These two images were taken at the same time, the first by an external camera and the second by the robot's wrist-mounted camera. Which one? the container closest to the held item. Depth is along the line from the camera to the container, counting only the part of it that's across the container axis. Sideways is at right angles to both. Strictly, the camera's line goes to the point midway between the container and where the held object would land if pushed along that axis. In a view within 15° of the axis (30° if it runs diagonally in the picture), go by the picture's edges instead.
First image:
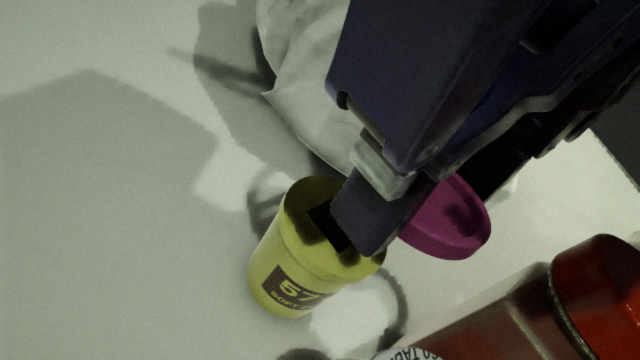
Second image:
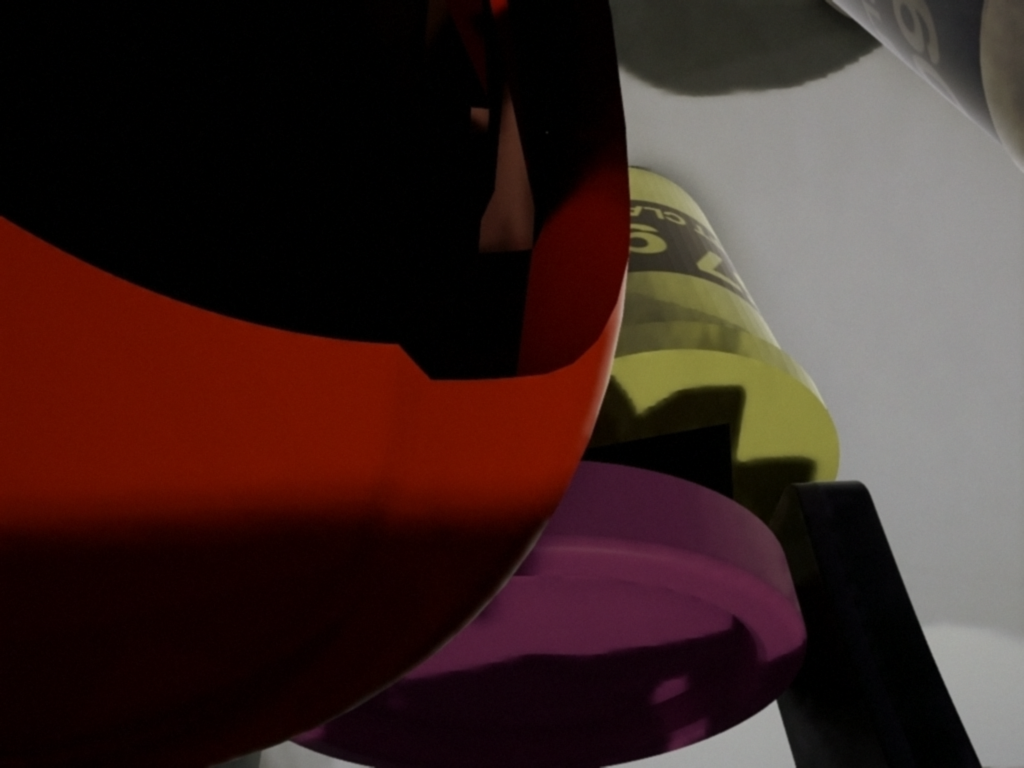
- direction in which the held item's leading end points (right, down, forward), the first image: [-0.41, 0.70, 0.58]
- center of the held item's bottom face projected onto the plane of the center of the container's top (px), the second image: (505, 441)
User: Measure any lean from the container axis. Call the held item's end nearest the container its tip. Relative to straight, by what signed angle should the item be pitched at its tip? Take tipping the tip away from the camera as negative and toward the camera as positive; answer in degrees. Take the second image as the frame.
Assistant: -8°
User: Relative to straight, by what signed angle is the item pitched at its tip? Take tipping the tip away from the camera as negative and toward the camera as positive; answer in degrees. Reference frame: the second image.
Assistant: +8°
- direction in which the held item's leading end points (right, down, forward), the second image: [-0.05, -0.76, 0.65]
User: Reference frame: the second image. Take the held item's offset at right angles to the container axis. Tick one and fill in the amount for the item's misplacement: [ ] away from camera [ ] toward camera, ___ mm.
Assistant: Toward camera, 12.7 mm
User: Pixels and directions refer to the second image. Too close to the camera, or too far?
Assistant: Too close.
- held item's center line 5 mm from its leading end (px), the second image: (519, 666)
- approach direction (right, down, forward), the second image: [-0.05, -0.66, 0.75]
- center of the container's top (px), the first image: (338, 222)
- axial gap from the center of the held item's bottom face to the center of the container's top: 23.3 mm
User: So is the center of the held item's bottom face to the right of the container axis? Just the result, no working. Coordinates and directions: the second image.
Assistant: no
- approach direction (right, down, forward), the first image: [-0.47, 0.60, 0.65]
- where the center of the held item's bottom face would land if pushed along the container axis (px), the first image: (382, 234)
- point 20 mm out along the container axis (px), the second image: (685, 634)
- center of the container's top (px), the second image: (652, 492)
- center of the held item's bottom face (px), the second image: (517, 615)
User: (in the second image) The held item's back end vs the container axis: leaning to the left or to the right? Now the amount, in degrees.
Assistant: left, 2°
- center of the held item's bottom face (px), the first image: (419, 202)
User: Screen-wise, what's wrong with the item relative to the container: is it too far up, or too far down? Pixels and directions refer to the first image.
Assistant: It's too far down on the screen.
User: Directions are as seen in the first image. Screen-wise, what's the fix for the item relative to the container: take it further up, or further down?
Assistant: Take it further up on the screen.
